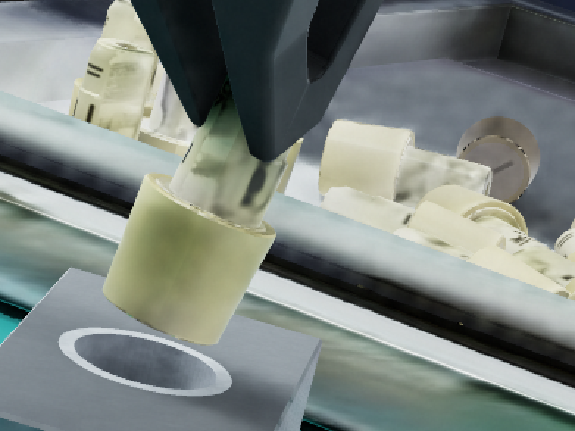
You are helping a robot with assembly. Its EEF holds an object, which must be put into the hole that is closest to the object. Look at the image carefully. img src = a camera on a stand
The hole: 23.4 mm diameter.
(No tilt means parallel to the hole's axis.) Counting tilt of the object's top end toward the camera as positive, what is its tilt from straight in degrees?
-4°
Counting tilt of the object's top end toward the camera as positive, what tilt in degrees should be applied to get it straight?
4°
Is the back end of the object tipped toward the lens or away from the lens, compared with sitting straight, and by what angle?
Away from the lens, 4°
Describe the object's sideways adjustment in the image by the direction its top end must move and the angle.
Left, 11°
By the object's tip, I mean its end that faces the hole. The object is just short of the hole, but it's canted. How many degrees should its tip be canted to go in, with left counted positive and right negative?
-11°
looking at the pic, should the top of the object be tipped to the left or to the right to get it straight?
left
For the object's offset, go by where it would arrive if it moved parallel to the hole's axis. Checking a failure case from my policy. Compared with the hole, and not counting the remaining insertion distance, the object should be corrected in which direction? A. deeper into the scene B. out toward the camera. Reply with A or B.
A
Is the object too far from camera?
No
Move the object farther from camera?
Yes
